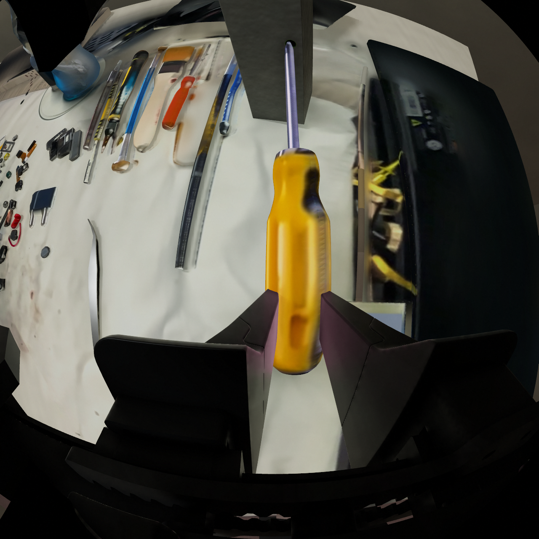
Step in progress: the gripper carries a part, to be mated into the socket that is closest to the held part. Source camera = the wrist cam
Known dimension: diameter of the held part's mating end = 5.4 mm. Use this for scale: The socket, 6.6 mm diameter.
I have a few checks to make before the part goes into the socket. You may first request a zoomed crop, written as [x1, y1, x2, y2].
[230, 0, 330, 100]
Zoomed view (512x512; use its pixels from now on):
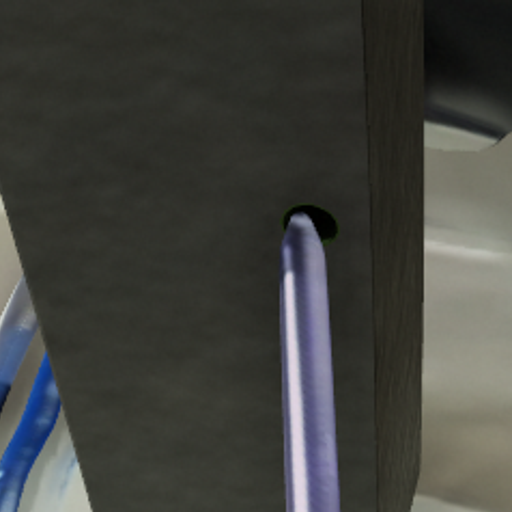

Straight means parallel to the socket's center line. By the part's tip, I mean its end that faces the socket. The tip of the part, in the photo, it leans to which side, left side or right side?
left

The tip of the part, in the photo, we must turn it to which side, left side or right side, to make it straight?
right

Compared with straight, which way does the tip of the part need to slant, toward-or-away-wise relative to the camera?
Away from the camera

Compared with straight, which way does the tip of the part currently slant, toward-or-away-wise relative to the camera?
Toward the camera

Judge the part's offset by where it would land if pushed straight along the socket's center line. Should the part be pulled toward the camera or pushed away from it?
pushed
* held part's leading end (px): [300, 218]
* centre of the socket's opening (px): [310, 225]
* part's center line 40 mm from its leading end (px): [311, 456]
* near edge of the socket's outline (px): [317, 206]
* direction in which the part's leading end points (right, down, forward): [0.00, -1.00, 0.00]
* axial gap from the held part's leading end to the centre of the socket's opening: 5.3 mm
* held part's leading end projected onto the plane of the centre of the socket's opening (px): [309, 197]
